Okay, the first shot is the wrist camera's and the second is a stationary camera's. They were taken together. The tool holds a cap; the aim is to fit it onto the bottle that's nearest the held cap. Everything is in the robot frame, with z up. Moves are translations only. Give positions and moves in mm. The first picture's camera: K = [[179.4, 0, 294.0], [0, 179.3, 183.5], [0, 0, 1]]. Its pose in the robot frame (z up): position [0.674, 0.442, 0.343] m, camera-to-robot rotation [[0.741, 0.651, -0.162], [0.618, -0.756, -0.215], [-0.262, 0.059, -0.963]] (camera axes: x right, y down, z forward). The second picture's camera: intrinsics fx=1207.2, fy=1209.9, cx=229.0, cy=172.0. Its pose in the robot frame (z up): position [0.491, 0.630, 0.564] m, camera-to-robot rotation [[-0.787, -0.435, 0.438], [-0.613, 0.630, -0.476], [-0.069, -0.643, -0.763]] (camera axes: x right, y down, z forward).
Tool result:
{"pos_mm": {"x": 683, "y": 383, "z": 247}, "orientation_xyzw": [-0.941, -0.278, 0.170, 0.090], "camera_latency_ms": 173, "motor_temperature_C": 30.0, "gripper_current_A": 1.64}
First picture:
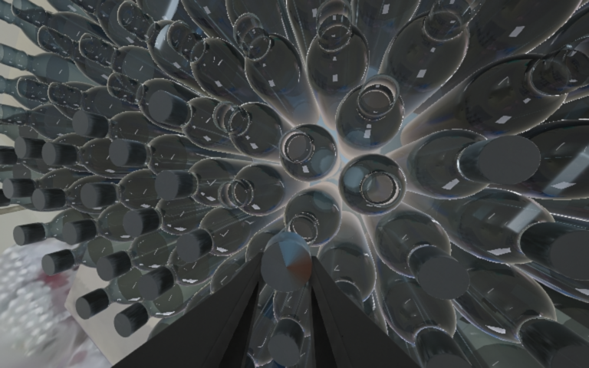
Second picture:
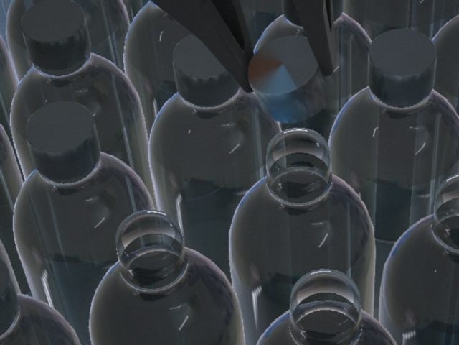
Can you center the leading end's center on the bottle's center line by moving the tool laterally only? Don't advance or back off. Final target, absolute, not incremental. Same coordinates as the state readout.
{"x": 682, "y": 385, "z": 247}

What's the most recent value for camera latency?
173 ms
